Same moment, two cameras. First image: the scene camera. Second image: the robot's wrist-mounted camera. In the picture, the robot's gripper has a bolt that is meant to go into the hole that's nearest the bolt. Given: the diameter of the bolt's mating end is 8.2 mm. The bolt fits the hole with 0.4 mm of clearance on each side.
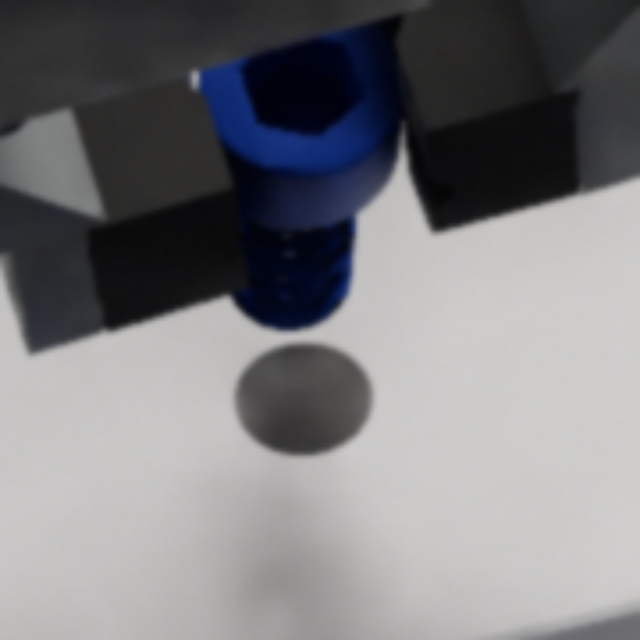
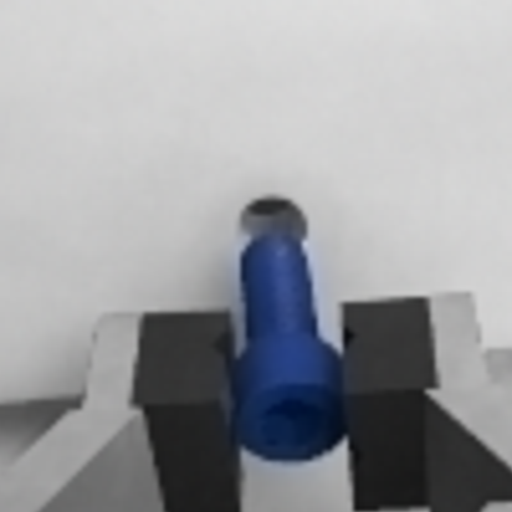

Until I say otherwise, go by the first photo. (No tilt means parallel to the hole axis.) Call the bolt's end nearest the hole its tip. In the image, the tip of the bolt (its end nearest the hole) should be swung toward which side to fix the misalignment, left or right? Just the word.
right
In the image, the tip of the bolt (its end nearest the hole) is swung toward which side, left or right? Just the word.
left
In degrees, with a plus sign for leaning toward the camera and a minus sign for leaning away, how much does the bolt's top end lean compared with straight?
+12°
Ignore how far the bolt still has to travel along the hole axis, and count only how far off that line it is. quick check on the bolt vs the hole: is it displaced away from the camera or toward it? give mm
away from the camera, 1.5 mm
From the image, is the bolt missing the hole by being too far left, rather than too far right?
Yes
